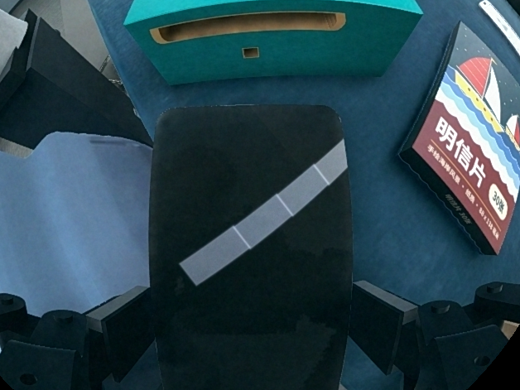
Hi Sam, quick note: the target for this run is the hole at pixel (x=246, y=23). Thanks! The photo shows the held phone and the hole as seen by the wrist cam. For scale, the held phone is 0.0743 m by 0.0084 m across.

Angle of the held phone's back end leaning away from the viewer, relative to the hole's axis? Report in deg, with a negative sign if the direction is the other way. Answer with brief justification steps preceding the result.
If it were straight, the held phone would be seen about 64° from end-on
It's seen about 63° from end-on
Its back end leans 64 - 63 = 1° toward the viewer, so its leading end points away from the viewer
=> -1
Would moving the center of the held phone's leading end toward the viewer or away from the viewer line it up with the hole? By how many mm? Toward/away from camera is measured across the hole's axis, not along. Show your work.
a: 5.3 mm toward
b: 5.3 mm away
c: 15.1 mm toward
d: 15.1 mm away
Leading end at (248, 107), hole at (246, 23)
Gap along the axis ≈ 32.3 mm
Pushed straight in, it lands at (247, 46)
Its miss has a component of 23.3 px away from the viewer
Scale that way ≈ 1.54 px/mm
Offset = 23.3 / 1.54 = 15.1 mm
=> c
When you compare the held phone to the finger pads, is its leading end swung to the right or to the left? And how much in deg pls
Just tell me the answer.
0°
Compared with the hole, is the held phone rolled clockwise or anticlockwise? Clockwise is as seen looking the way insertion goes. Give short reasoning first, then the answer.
Across its leading end, its midline runs from (168, 110) to (328, 108)
Matched to the hole, that would run from (170, 114) to (330, 104)
So it's rolled about 6° clockwise
=> Clockwise
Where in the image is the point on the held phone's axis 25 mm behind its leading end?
(250, 169)
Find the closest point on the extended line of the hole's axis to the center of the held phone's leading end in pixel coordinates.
(248, 87)
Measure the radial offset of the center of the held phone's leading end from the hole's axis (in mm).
15.1
